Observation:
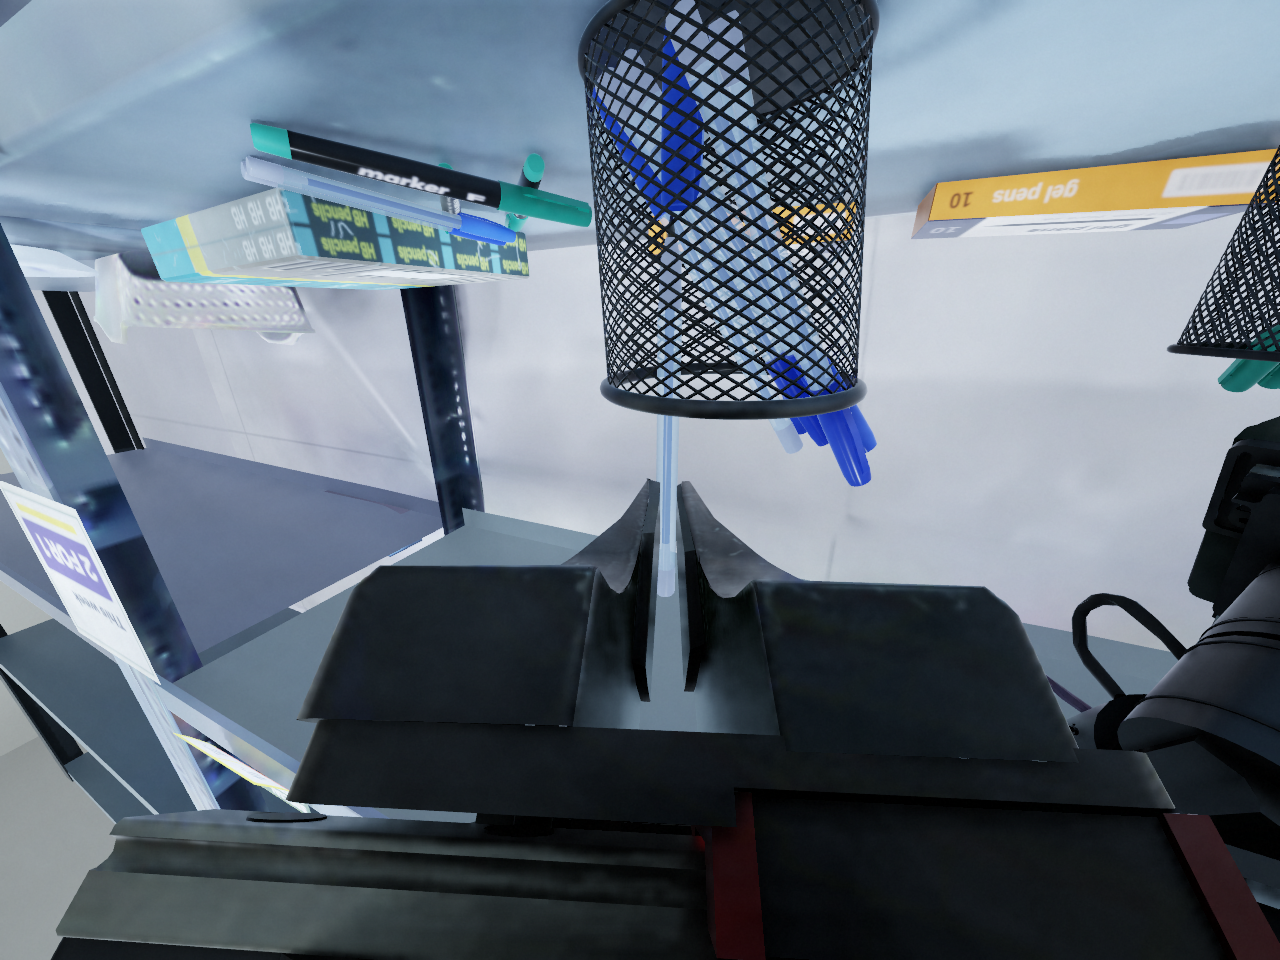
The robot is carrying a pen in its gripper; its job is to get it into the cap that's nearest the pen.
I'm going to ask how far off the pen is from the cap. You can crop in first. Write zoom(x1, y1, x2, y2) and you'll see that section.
zoom(590, 180, 720, 310)
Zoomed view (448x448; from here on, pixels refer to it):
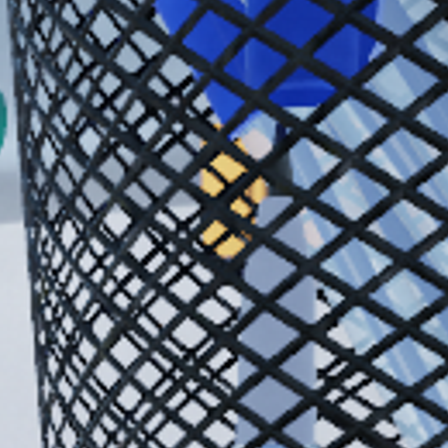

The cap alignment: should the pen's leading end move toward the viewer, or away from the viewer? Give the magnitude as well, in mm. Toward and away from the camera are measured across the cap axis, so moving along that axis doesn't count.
0 mm
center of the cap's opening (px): (304, 96)
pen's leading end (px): (281, 116)
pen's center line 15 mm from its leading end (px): (277, 319)
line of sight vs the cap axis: 80°
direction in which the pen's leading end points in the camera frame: [-0.01, -0.93, -0.36]
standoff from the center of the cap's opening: 1 mm
